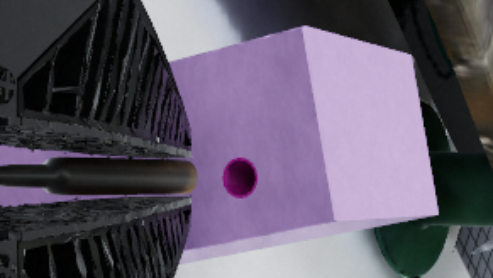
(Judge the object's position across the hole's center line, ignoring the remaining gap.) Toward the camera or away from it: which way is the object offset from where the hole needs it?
Away
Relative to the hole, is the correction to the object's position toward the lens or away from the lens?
Toward the lens
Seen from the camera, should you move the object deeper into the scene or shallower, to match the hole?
Shallower
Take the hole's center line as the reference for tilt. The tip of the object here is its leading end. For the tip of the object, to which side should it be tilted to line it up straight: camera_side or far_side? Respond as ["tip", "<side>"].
["tip", "far_side"]
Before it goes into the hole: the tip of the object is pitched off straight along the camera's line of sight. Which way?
Toward the lens
